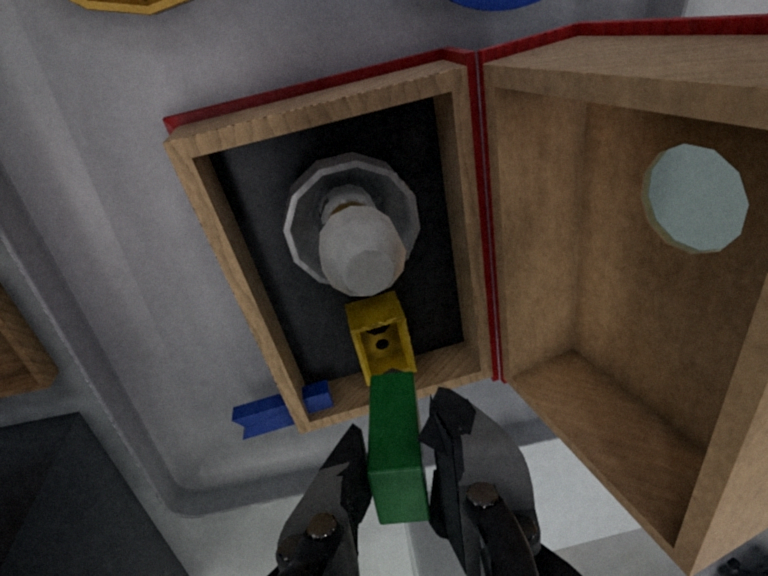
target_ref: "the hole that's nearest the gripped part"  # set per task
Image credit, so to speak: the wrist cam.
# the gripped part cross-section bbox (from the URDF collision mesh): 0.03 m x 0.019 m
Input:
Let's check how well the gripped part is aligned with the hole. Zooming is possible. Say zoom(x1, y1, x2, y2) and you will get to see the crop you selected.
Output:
zoom(310, 290, 550, 530)
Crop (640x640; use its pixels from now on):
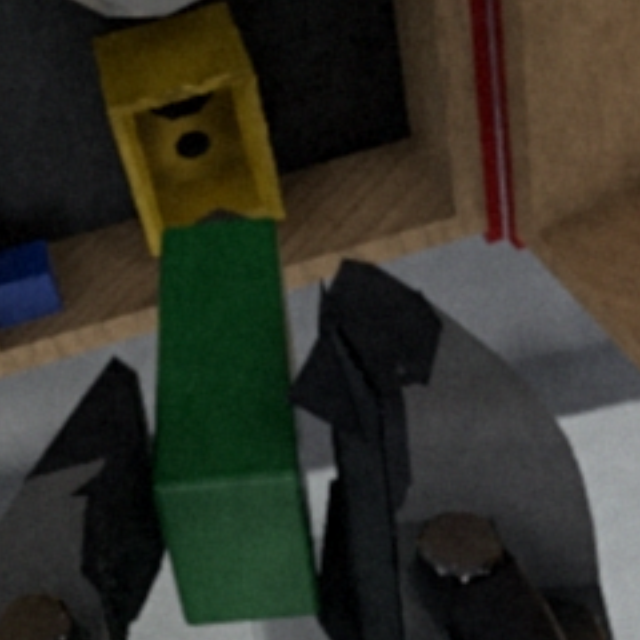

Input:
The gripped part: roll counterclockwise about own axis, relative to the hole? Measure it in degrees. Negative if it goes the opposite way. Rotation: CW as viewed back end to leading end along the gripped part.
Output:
-4

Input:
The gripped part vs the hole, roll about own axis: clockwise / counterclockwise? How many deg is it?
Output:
clockwise, 4°

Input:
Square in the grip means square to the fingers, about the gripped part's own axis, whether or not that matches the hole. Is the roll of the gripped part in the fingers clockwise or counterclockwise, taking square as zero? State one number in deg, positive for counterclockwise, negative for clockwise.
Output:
-1

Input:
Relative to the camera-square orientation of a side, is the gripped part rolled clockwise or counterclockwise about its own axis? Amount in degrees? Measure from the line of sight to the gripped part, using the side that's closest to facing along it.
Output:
counterclockwise, 6°

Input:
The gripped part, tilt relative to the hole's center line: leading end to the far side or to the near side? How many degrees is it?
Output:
far side, 5°

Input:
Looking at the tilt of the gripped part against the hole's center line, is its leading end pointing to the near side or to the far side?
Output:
far side

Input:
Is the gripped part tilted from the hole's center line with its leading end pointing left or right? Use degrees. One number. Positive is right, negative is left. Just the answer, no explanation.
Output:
10

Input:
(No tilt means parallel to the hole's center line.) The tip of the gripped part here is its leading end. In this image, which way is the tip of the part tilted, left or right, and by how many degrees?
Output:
Right, 10 degrees

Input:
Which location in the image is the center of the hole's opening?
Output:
[201, 166]

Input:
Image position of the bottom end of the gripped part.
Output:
[226, 255]

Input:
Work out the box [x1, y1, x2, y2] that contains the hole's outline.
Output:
[123, 81, 272, 245]

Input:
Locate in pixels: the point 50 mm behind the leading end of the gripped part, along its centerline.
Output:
[237, 510]

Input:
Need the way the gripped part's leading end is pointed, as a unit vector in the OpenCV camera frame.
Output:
[-0.01, -0.49, 0.87]

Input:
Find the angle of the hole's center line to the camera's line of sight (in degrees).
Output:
41°

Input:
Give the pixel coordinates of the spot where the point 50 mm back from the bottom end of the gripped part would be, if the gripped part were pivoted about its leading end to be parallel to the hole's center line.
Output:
[307, 512]

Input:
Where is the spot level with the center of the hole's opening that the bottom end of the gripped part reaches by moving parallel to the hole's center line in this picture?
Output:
[199, 169]
